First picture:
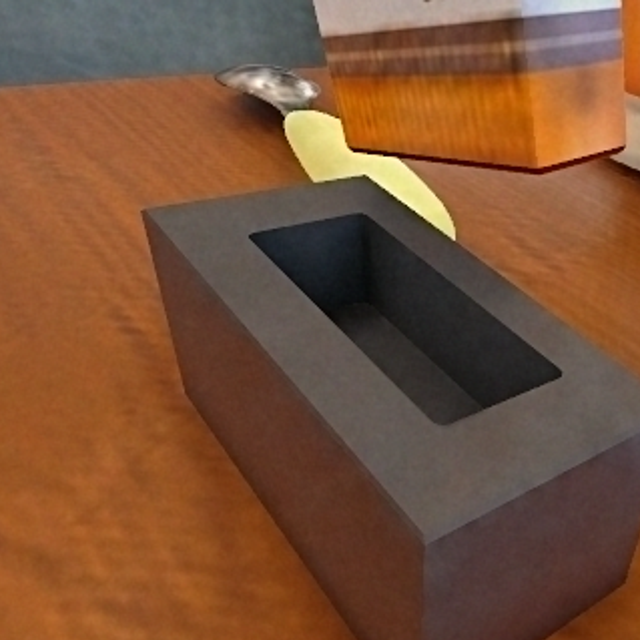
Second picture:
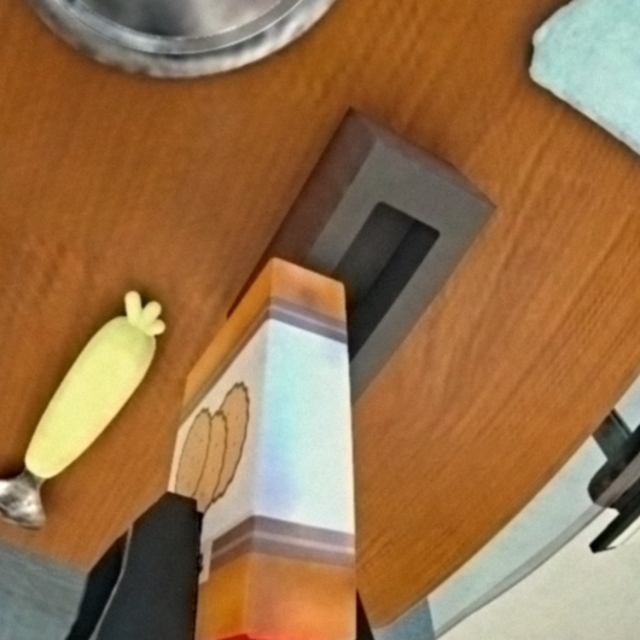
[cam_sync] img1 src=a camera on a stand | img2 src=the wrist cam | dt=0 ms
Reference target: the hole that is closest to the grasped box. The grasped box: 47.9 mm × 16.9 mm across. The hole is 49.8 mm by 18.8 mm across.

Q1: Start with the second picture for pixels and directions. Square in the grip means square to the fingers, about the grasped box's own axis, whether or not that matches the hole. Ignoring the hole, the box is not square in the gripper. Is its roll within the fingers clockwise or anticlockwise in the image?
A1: Anticlockwise
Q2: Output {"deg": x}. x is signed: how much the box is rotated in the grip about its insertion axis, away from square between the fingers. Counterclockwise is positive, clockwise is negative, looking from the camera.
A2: {"deg": 3}
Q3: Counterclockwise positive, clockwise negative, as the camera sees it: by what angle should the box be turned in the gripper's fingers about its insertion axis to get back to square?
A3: -3°
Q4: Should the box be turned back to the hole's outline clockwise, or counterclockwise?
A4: clockwise
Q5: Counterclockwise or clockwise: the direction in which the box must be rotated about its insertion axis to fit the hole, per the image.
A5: clockwise
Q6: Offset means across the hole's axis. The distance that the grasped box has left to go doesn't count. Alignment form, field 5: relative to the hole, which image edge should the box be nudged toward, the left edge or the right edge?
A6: Right edge
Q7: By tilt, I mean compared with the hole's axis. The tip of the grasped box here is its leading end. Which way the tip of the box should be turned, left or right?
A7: It should be turned to the left.
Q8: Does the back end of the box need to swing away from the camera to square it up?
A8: No
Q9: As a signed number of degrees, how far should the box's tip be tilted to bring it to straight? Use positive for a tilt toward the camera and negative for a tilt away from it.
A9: -15°
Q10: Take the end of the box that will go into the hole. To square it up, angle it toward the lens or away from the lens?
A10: Away from the lens
